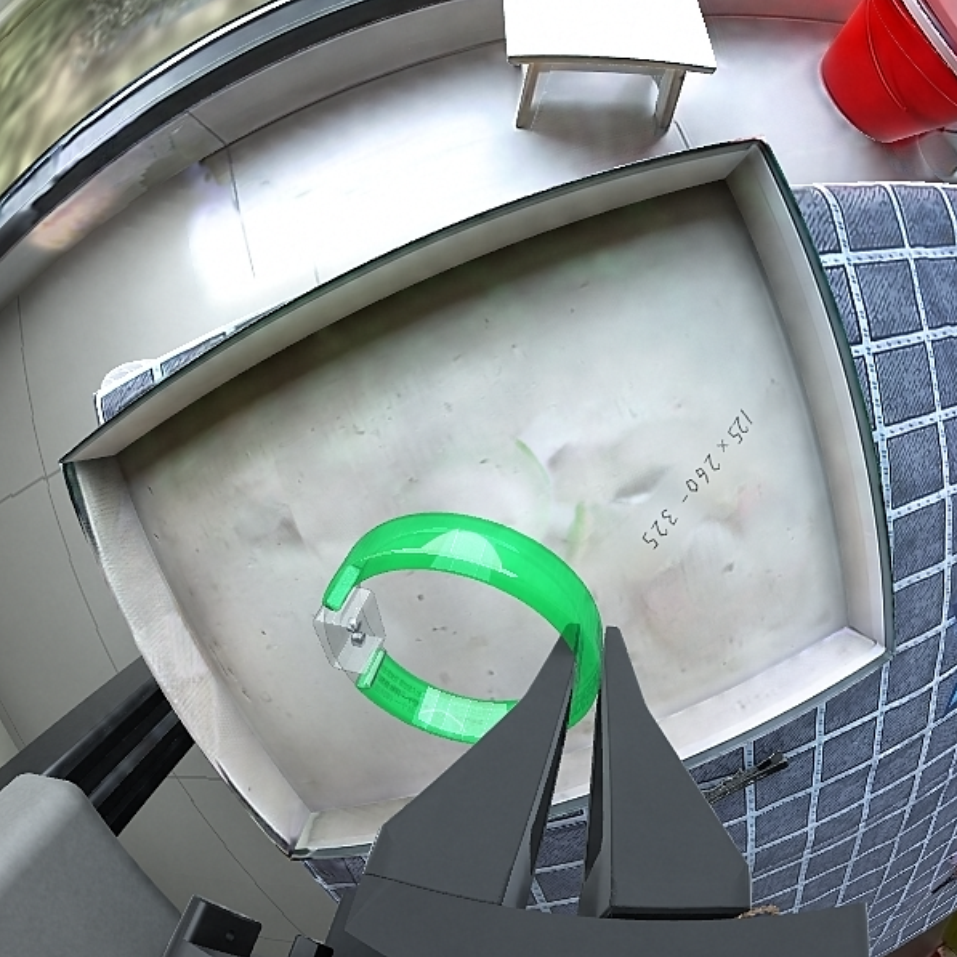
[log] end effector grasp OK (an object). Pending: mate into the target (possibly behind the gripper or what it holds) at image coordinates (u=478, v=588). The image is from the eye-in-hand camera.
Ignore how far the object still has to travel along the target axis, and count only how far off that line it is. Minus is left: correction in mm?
1.1 mm
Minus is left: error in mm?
-1.1 mm
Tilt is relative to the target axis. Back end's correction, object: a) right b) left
a
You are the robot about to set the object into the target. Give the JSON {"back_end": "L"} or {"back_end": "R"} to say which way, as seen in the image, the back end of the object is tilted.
{"back_end": "L"}
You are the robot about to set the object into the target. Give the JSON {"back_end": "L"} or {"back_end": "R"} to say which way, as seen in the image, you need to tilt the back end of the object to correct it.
{"back_end": "R"}
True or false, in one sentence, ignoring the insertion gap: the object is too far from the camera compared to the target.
True, it is too far from the camera.
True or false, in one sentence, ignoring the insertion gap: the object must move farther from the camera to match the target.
False, it must not move farther from the camera.
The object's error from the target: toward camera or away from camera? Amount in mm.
Away from camera, 2.2 mm.
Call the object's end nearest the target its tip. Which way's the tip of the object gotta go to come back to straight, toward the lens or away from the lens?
Away
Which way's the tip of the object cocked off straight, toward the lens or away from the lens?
Toward
